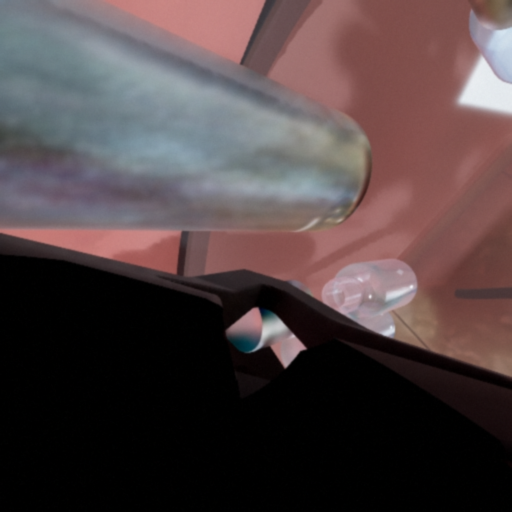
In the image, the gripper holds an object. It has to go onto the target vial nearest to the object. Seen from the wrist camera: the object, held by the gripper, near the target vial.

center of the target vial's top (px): (335, 296)
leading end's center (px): (294, 307)
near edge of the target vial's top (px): (349, 293)
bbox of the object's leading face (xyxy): [274, 279, 316, 334]
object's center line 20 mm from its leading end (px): (245, 319)
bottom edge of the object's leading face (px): (301, 334)
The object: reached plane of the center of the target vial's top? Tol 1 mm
no
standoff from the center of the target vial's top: 29.6 mm
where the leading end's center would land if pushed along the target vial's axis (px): (346, 294)
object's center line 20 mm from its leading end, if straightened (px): (245, 319)
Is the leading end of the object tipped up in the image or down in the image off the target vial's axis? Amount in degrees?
0°
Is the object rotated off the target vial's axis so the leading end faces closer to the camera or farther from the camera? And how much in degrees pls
closer, 1°
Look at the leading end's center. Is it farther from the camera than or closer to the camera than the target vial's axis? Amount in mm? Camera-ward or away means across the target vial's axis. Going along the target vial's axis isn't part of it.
closer, 4.8 mm
